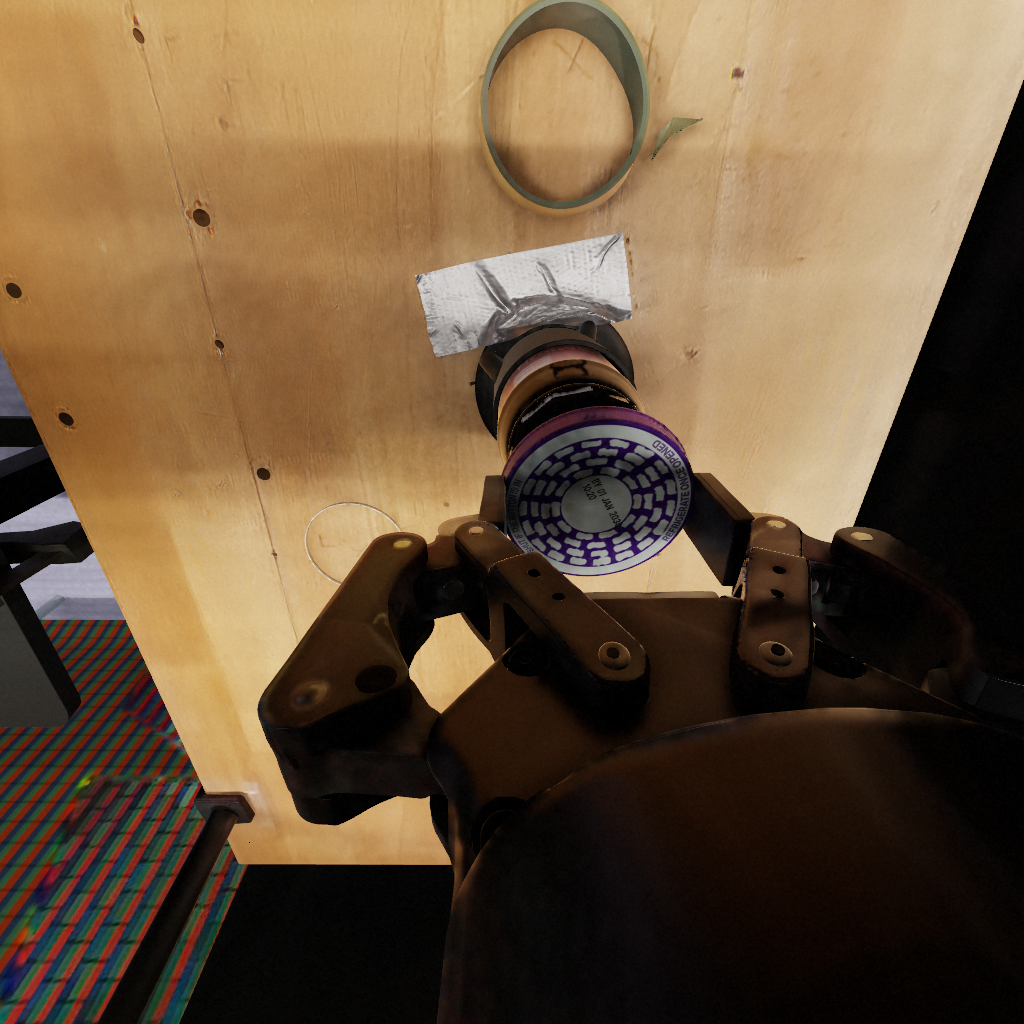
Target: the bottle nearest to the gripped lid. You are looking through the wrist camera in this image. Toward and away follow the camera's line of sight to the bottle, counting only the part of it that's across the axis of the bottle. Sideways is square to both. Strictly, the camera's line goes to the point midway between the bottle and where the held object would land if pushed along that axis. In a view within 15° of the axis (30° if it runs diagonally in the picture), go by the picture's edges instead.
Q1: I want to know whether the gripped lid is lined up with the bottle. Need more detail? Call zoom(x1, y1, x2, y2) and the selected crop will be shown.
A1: zoom(410, 310, 770, 670)
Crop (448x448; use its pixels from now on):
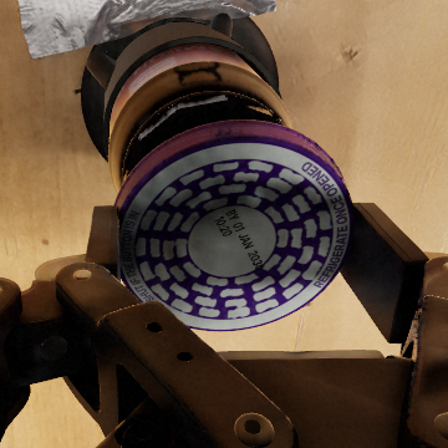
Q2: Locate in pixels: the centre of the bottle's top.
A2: [213, 190]
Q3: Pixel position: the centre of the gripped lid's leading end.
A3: [228, 228]
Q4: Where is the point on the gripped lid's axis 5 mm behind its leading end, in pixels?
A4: [230, 238]
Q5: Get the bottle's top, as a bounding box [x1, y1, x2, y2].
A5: [124, 99, 302, 268]
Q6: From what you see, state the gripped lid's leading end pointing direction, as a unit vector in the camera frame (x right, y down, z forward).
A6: [-0.01, -0.60, 0.80]
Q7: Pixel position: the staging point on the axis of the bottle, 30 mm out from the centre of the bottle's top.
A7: [227, 228]
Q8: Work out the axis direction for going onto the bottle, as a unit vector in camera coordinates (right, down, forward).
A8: [0.00, -0.46, 0.89]
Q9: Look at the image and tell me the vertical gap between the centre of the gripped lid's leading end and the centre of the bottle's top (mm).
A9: 33.2 mm
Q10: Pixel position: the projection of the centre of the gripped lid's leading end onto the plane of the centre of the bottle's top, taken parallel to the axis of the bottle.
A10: [212, 186]
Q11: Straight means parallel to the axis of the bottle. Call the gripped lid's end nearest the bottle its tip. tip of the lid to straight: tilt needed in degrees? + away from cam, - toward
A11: +9°
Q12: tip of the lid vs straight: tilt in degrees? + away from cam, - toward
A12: -9°
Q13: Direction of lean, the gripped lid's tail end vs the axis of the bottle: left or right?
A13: left
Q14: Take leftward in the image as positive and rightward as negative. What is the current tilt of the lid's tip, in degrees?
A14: -3°
